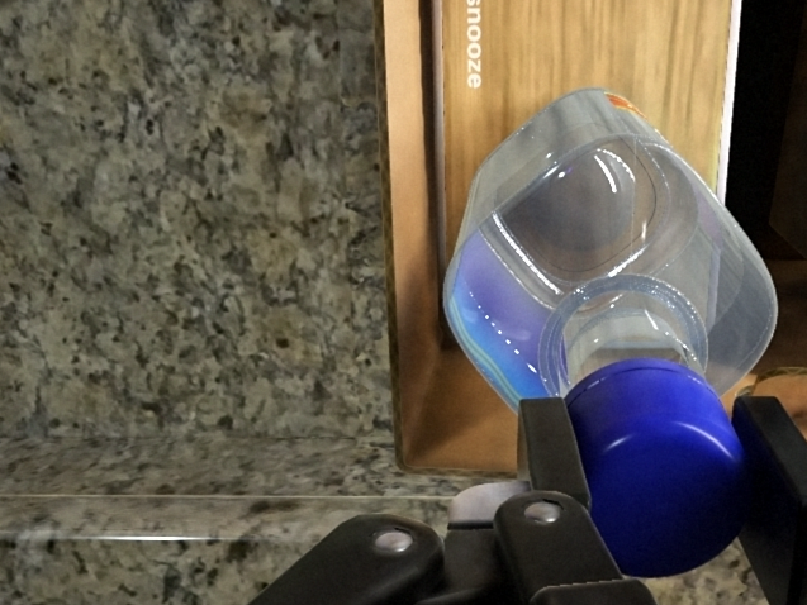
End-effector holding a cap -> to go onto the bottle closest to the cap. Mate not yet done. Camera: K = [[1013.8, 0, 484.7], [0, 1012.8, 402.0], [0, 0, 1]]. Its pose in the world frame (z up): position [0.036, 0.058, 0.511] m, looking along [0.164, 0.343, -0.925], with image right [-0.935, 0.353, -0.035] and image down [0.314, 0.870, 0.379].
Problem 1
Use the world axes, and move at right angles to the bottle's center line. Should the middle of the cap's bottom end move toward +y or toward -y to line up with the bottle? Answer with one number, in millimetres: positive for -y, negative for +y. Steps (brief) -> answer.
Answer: Move to the right ≈ 1.2 mm, along [-1.00, 0.07, 0.00]
Move away from the viewer ≈ -5.9 mm, along [0.07, 1.00, 0.00]
y: 1.2 × 0.07 + -5.9 × 1.0 = -5.8 mm
Answer: 5.8
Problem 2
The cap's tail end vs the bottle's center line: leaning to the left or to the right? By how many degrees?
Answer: 2 deg right
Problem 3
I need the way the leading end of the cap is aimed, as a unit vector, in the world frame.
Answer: [0.03, -0.11, -0.99]
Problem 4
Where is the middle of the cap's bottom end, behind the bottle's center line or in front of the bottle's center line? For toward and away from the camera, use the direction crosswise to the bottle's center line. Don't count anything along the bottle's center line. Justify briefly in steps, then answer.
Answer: Leading end at (637, 437), bottle at (633, 396)
Gap along the axis ≈ 4.1 mm
Pushed straight on, it lands at (634, 427)
Its miss has a component of 31.2 px away from the viewer
Scale that way ≈ 5.25 px/mm
Offset = 31.2 / 5.25 = 5.9 mm
Answer: behind
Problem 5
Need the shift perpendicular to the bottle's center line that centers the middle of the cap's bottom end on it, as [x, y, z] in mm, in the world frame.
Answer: [-1.6, -5.8, 0.0]
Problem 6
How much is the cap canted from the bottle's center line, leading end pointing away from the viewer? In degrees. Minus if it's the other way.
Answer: -6
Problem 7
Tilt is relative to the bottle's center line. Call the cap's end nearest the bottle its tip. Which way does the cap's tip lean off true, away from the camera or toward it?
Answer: Toward
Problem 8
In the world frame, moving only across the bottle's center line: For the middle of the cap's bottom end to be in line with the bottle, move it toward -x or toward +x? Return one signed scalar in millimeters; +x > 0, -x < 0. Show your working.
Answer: Move to the right ≈ 1.2 mm, along [-1.00, 0.07, 0.00]
Move away from the viewer ≈ -5.9 mm, along [0.07, 1.00, 0.00]
x: 1.2 × -1.0 + -5.9 × 0.07 = -1.6 mm
Answer: -1.6
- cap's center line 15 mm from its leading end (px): (652, 483)
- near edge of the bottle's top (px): (616, 328)
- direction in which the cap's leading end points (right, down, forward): [-0.03, -0.46, 0.89]
